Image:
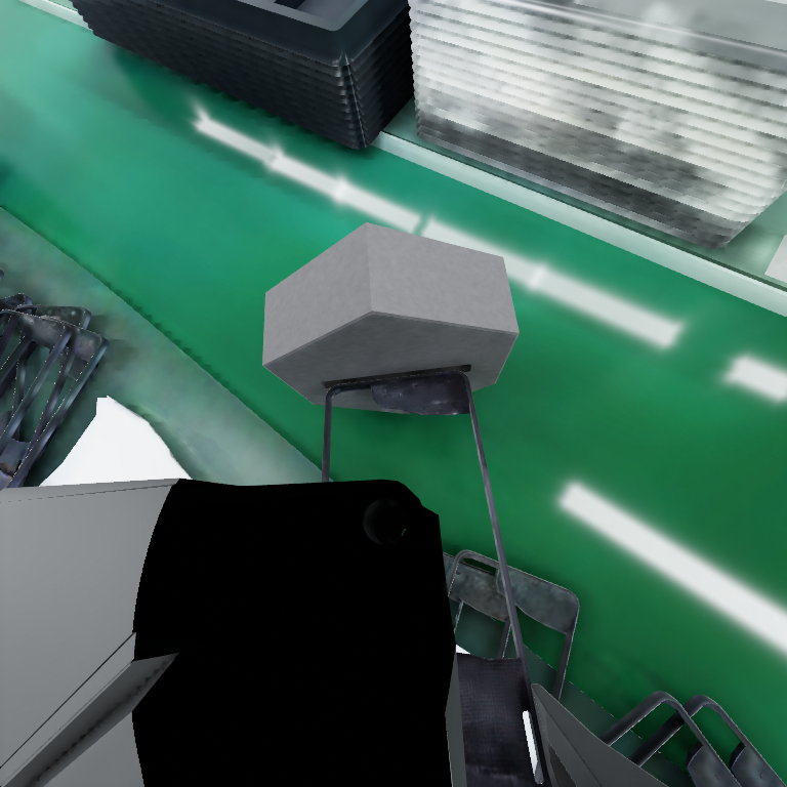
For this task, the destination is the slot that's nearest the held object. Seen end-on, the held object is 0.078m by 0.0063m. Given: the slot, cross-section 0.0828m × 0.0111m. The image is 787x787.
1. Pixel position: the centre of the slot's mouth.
(395, 376)

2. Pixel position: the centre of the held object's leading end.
(396, 379)

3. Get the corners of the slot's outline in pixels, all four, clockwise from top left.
(319, 382), (472, 363), (470, 371), (326, 388)

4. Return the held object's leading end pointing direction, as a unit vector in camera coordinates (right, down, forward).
[-0.06, -0.85, 0.52]

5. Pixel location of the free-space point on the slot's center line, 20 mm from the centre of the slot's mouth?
(398, 411)

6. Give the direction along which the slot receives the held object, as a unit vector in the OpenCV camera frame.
[-0.08, -0.95, 0.31]

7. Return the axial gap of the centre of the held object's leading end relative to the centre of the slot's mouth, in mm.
2

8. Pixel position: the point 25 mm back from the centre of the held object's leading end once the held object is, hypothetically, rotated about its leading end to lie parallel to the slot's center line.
(399, 423)

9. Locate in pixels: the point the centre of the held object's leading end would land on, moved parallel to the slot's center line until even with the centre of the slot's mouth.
(395, 376)

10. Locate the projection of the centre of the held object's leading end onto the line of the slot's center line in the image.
(395, 379)

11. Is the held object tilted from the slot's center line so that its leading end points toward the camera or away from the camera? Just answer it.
away
